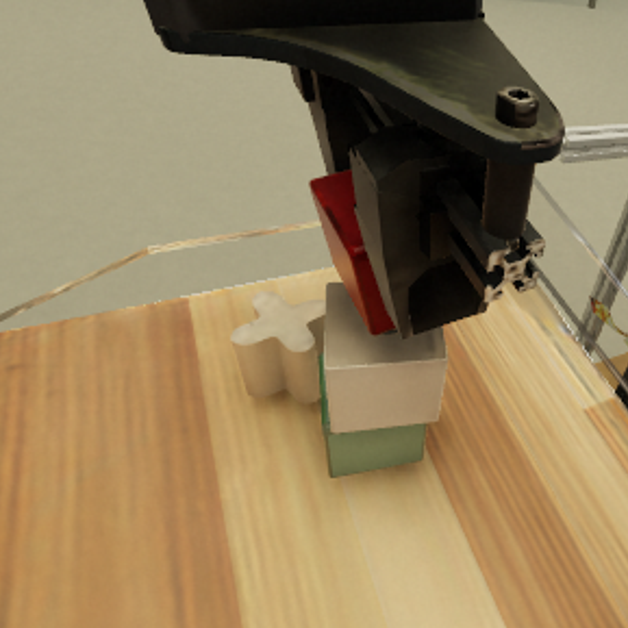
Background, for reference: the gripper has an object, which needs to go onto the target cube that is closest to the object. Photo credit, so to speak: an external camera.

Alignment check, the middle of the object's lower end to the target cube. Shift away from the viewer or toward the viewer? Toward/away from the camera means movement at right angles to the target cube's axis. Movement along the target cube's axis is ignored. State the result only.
Toward
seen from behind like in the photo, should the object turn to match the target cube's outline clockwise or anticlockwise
clockwise
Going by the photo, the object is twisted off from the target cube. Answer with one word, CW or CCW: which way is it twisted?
CCW
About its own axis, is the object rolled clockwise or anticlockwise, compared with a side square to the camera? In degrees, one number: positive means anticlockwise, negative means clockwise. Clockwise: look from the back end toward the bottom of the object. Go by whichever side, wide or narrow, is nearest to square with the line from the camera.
16
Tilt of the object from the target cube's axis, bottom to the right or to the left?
Right
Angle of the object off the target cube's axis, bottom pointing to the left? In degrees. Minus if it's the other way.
-8
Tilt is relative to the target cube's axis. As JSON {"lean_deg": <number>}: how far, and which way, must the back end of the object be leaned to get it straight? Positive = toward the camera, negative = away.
{"lean_deg": -4}
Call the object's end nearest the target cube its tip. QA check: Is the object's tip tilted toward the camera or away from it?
The tip is tilted 4° away from the camera.
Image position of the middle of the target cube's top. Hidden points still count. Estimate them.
x=385, y=318
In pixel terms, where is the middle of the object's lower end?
x=407, y=281
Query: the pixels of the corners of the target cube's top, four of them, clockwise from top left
x=324, y=280, x=434, y=278, x=449, y=359, x=323, y=368
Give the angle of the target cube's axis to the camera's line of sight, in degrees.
44
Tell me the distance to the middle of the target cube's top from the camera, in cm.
14.1 cm
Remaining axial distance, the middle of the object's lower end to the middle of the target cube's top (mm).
5.4 mm
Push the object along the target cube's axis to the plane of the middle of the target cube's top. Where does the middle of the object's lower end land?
x=406, y=296
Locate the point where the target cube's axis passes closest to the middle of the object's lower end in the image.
x=385, y=303
